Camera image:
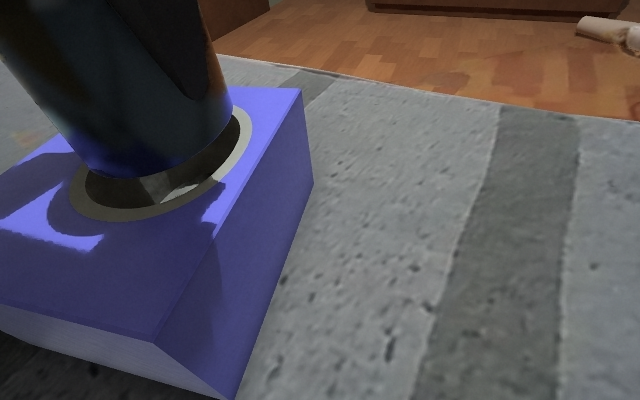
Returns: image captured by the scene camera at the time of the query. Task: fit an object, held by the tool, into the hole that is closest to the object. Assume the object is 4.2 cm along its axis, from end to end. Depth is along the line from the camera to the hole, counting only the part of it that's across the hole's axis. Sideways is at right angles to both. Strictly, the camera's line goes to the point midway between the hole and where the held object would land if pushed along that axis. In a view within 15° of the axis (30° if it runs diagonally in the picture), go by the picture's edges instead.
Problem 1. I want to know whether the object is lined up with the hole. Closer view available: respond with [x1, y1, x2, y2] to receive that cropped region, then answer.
[60, 0, 410, 350]
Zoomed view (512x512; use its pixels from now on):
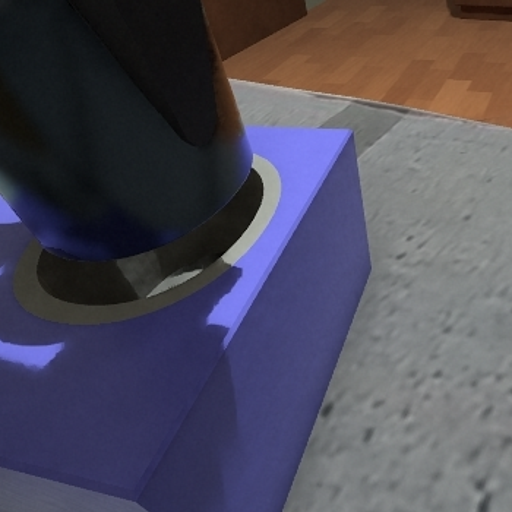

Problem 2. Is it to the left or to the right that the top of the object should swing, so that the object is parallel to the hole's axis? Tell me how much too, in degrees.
1° right

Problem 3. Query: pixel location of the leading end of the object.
(153, 185)

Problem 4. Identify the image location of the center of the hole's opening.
(158, 217)

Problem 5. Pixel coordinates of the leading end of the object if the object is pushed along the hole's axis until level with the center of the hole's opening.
(168, 214)

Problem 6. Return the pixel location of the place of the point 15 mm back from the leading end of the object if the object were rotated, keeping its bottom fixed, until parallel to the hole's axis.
(106, 93)
